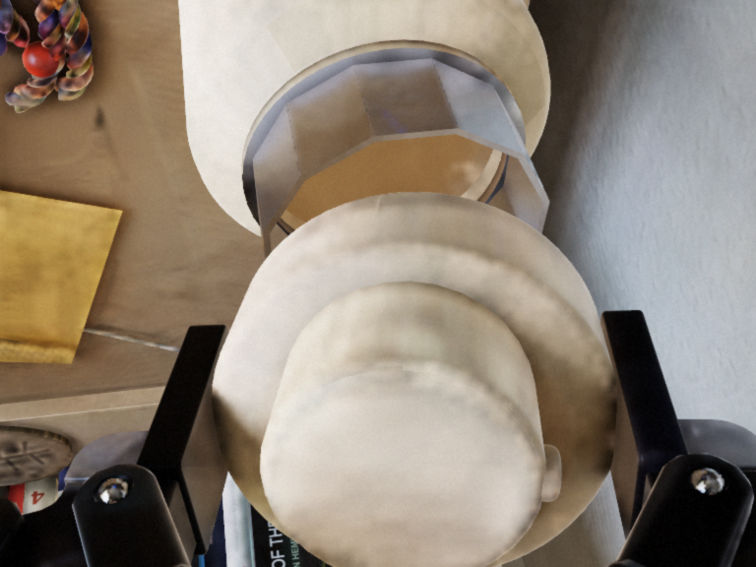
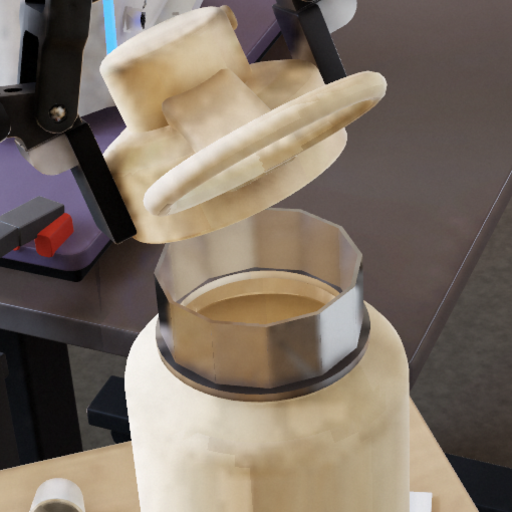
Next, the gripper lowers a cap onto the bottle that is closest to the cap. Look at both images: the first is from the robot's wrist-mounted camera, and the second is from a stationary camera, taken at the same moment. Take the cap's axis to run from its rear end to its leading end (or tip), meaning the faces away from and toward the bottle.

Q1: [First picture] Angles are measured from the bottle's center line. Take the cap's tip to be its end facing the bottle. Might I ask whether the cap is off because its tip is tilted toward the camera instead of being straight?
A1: No

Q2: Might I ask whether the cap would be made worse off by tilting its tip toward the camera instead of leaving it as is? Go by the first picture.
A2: No

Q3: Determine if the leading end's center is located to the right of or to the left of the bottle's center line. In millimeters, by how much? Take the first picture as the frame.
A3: Left, 4.2 mm

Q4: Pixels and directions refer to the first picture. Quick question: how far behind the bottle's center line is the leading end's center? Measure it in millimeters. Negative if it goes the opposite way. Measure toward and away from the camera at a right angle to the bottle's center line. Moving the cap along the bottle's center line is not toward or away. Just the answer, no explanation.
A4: -0.9

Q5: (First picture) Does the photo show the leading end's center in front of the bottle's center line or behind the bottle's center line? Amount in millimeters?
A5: In front, 0.9 mm

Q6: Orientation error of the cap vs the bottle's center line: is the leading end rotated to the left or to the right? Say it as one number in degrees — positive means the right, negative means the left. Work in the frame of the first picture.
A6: 10

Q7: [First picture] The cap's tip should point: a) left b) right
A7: a
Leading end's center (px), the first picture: [417, 357]
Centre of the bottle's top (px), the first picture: [406, 243]
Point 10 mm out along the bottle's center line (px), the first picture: [416, 277]
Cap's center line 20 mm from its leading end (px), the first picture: [412, 420]
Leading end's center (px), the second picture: [237, 184]
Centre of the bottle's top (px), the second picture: [257, 264]
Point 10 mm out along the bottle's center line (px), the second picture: [255, 237]
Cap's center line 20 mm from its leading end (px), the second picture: [209, 125]
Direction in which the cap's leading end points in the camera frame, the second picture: [0.44, 0.86, 0.26]
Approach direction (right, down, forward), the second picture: [0.12, 0.82, 0.56]
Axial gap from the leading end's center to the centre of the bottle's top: 30.3 mm
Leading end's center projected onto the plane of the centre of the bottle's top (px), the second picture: [243, 267]
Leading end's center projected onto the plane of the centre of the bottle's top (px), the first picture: [387, 246]

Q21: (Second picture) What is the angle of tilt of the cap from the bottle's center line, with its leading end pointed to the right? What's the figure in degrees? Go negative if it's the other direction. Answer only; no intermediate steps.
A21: 20

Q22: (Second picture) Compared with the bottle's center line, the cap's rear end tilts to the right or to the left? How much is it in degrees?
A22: Left, 20°
